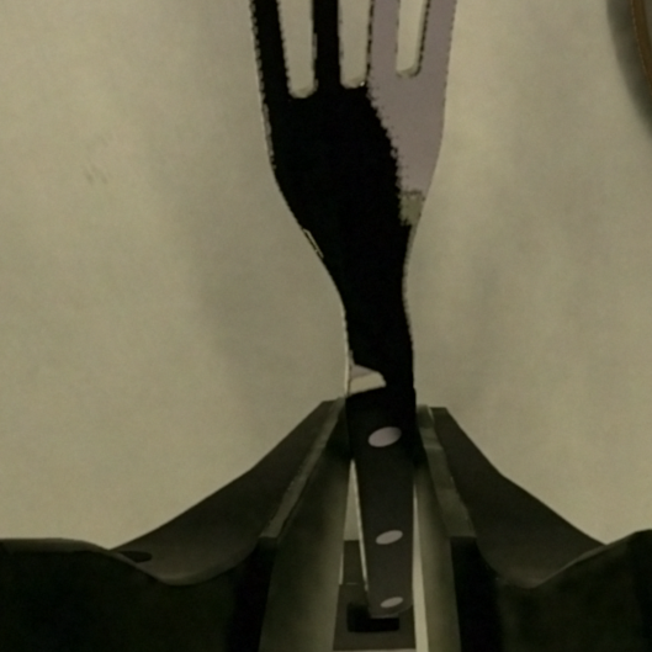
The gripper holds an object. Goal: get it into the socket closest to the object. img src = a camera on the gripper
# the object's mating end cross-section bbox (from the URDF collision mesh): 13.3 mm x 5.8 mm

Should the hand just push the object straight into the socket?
No. Swing the object's rear end 10 degrees toward the bottom of the picture, pivoting on its leading end. Turn it 13 degrees clockwise, as seen from its rear end. Shift the object 6 mm to the left. Then push it straight in.
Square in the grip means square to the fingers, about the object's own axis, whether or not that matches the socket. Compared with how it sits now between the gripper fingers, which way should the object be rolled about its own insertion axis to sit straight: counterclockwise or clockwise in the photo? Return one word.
clockwise
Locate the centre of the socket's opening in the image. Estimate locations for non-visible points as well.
[372, 616]
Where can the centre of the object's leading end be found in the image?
[389, 606]
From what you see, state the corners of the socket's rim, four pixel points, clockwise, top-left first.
[346, 601], [398, 599], [399, 630], [346, 632]
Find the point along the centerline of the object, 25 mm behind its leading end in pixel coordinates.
[388, 576]
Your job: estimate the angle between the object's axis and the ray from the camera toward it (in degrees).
18
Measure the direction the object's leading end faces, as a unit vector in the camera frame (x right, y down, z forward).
[0.04, 0.63, 0.78]
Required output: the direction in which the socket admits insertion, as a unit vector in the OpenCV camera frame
[0.07, 0.49, 0.87]
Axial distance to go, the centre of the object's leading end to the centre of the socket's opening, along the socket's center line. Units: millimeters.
Hard to tell when looking along the axis: roughly 2 to 28 mm. A side view would settle it.
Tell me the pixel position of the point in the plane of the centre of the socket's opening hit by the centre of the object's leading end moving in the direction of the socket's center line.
[391, 614]
